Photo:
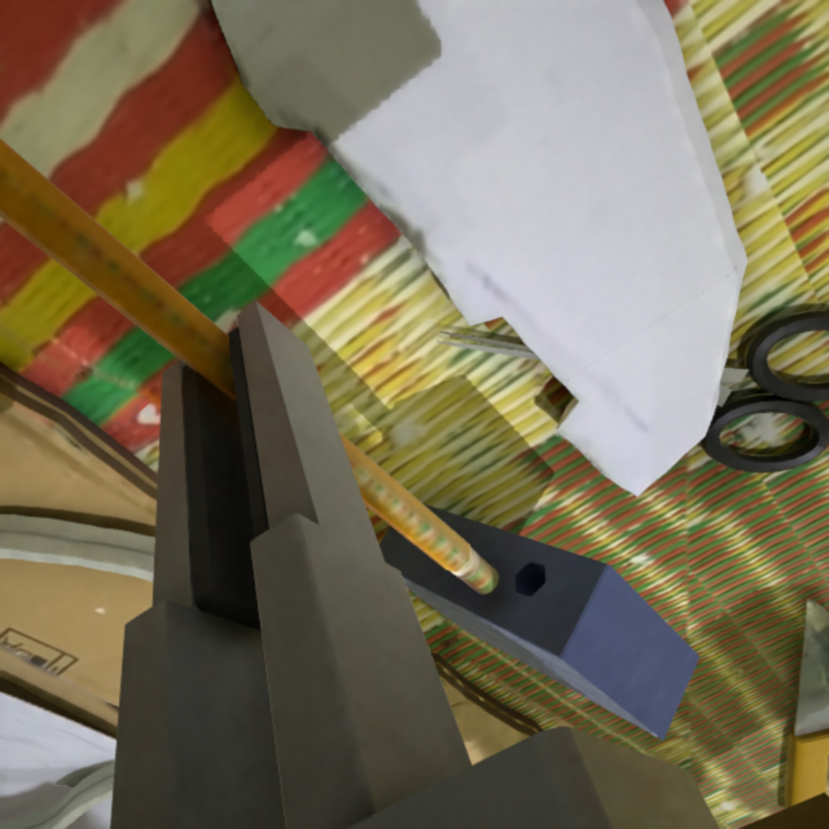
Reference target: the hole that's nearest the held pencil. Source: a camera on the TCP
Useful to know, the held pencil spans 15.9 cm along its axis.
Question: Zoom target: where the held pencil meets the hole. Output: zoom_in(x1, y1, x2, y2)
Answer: zoom_in(390, 500, 550, 660)
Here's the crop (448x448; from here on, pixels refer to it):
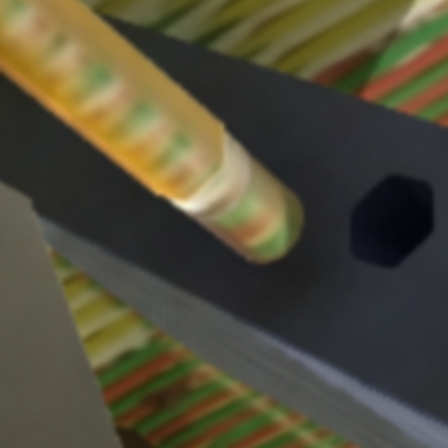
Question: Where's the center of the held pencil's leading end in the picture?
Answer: (274, 229)
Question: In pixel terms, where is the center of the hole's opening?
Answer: (391, 220)
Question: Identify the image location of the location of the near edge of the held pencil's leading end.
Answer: (298, 251)
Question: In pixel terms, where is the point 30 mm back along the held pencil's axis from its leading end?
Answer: (74, 64)
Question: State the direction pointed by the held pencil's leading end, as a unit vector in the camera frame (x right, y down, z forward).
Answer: [0.58, 0.57, 0.58]
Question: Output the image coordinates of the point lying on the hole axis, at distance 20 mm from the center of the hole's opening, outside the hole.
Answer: (255, 100)
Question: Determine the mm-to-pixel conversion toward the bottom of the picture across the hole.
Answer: 11.9
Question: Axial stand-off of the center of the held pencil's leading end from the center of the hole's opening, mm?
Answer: 3 mm
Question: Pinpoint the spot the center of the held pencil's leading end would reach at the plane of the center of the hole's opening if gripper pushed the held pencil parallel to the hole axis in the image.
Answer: (297, 248)
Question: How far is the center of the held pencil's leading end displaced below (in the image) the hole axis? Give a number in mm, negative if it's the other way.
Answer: 7
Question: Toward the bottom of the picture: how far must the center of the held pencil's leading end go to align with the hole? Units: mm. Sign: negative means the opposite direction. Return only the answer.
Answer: -7
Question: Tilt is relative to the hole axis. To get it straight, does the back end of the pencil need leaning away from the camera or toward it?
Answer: Away from the camera
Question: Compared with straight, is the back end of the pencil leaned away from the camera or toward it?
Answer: Toward the camera
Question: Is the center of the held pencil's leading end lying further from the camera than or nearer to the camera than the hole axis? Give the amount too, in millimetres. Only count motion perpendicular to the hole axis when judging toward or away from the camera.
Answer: further, 6 mm
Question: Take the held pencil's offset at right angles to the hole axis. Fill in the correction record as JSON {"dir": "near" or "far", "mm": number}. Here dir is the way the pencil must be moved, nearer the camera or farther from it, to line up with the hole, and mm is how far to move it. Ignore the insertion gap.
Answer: {"dir": "near", "mm": 6}
